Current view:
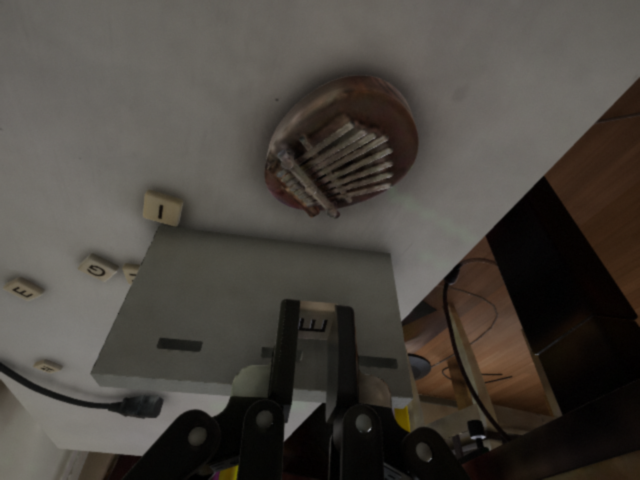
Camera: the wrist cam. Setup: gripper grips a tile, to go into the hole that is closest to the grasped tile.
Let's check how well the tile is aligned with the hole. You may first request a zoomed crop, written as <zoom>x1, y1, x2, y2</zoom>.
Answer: <zoom>230, 270, 380, 420</zoom>
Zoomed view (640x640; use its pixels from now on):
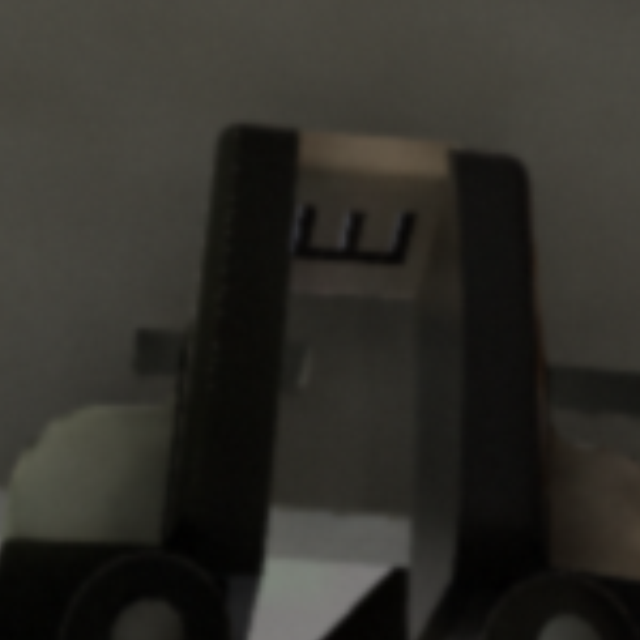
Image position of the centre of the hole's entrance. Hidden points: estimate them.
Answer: (221, 357)
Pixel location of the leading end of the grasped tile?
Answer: (337, 278)
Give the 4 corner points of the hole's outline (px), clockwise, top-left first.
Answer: (135, 327), (310, 343), (308, 388), (129, 372)
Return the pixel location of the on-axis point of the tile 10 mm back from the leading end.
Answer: (351, 216)
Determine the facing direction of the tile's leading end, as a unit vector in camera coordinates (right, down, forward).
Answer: [-0.15, 0.77, 0.62]
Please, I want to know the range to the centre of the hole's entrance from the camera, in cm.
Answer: 17.9 cm
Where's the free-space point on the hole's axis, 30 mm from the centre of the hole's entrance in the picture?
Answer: (246, 222)
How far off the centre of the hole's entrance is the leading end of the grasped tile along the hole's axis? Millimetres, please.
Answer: 24.2 mm
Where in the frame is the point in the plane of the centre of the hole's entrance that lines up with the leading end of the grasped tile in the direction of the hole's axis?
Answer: (307, 381)
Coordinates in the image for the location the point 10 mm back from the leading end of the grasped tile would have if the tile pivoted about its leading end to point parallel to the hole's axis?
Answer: (351, 227)
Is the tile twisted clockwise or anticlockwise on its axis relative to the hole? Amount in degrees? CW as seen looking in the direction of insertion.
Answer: 2 deg anticlockwise
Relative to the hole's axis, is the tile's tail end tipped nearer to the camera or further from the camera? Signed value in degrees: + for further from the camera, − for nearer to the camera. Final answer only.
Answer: 8
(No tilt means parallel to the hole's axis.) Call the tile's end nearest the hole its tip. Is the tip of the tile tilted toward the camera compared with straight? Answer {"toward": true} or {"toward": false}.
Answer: {"toward": true}
